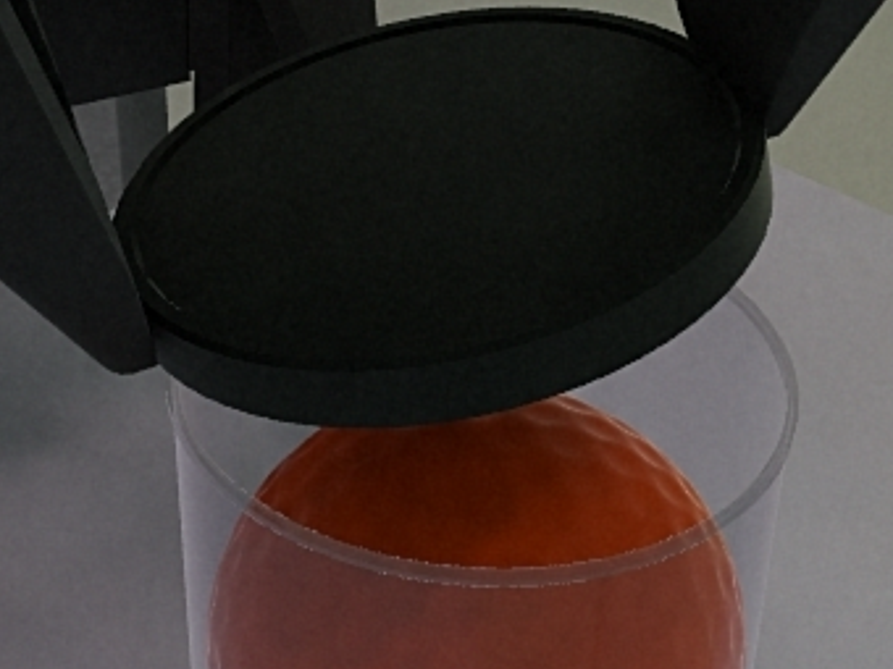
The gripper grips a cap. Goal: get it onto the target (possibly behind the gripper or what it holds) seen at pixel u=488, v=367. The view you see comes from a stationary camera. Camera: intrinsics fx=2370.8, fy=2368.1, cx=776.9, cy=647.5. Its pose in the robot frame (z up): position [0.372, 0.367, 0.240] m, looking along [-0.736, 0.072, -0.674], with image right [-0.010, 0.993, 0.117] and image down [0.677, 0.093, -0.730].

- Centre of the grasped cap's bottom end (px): (451, 227)
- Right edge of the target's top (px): (801, 383)
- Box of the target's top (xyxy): [168, 194, 799, 571]
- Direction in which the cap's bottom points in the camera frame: [0.12, 0.73, 0.68]
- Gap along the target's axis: 8.1 mm
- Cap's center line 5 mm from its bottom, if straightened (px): (453, 168)
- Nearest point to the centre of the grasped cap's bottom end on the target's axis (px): (492, 274)
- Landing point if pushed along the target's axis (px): (448, 319)
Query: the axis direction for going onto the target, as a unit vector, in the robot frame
[0.00, 0.00, -1.00]
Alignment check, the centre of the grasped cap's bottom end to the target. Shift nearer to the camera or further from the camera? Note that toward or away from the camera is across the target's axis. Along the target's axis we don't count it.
Nearer
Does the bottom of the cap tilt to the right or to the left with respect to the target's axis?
Right
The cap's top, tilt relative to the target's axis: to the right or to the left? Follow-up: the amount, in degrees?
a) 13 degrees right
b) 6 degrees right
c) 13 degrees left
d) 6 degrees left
c
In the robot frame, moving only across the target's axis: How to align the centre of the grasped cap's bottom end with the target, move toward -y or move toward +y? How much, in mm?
+y, 3.5 mm
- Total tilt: 13 degrees
